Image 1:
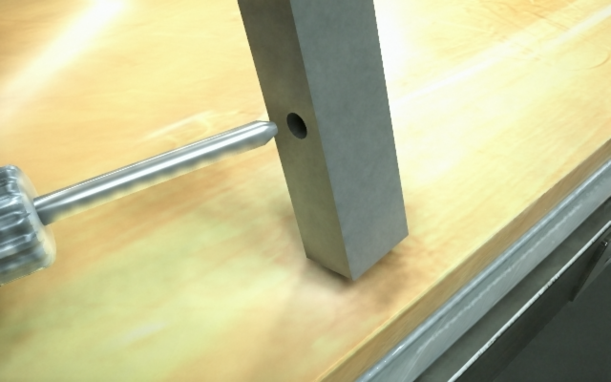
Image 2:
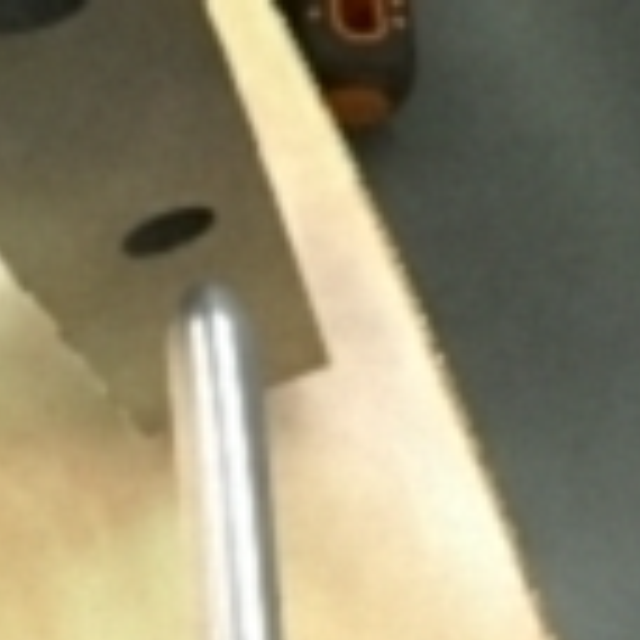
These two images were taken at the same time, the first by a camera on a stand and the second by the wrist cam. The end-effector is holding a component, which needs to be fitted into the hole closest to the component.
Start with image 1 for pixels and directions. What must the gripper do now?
Swing the component's tail end 10° down in the image and 16° towards the camera, pivoting on its leading end. Shift the component 2.3 mm down in the image and 1.9 mm away from the camera. Then guide it straight in.
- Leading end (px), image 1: [275, 127]
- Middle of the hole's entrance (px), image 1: [296, 126]
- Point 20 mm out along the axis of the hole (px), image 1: [236, 161]
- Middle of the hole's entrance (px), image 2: [168, 232]
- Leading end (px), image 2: [207, 289]
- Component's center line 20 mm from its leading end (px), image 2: [228, 535]
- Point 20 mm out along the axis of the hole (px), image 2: [277, 448]
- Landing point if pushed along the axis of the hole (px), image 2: [168, 215]
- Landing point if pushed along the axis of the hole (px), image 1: [295, 115]
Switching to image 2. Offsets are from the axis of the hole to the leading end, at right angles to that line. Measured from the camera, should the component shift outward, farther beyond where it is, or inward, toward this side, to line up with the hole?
Outward
